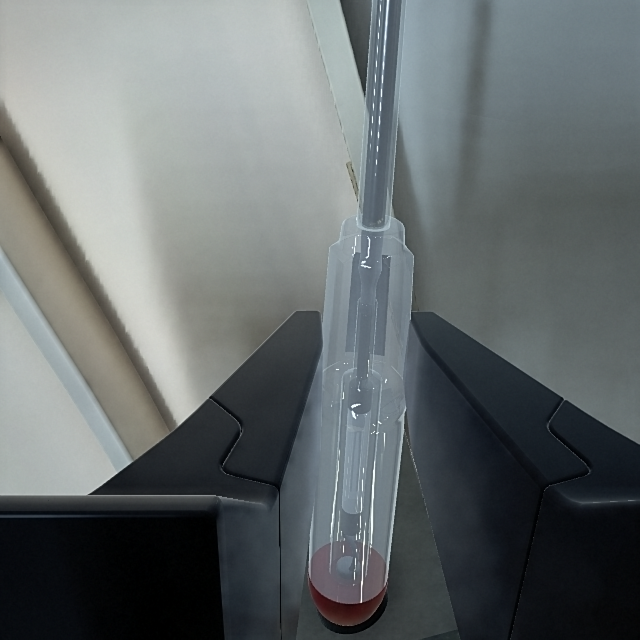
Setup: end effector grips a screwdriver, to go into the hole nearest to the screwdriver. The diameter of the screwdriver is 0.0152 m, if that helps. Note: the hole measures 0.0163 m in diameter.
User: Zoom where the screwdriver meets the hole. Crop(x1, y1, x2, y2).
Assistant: crop(90, 260, 470, 640)
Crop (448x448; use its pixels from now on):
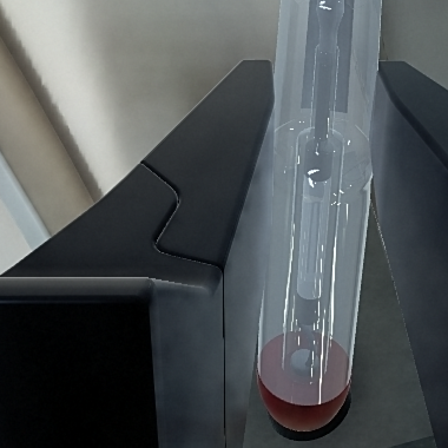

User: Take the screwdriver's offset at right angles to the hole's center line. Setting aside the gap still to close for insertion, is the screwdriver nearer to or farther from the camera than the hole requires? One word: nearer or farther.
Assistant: nearer

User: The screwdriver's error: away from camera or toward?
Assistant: Toward the camera.

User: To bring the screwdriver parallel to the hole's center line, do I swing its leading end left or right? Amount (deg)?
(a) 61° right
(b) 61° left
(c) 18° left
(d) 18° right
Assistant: d
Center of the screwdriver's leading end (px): (301, 402)
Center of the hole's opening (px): (308, 400)
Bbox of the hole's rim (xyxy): [266, 363, 351, 441]
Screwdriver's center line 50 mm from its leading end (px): (319, 151)
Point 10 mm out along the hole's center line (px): (294, 366)
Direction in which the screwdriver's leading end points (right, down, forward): [-0.03, 0.87, 0.49]
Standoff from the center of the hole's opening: 15.2 mm
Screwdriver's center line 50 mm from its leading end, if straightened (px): (202, 176)
